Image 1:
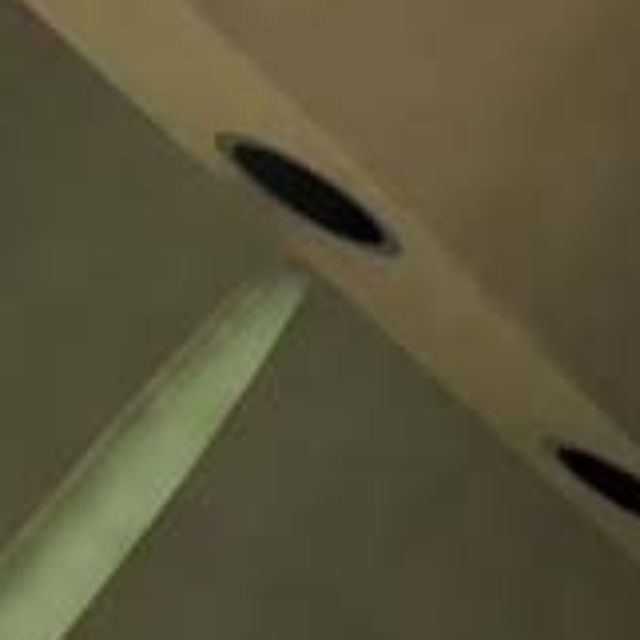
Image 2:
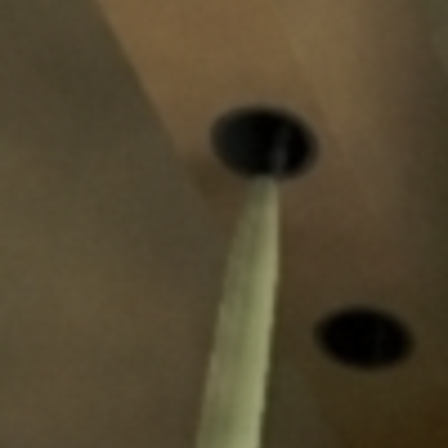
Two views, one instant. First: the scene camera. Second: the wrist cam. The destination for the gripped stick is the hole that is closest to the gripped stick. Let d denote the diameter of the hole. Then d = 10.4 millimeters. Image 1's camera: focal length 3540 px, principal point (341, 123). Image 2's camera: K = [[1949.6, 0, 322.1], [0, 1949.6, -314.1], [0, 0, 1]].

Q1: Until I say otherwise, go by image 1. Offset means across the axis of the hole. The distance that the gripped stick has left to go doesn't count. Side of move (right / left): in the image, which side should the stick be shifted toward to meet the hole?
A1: Left
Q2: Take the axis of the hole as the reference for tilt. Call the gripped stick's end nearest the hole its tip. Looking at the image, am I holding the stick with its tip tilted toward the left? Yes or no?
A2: No
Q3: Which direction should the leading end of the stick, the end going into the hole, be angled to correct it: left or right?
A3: left
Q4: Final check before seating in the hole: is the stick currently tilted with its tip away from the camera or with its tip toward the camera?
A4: It is tilted with its tip 17° away from the camera.
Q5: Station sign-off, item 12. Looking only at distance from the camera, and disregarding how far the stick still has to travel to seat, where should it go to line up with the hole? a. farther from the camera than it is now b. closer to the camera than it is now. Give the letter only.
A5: b
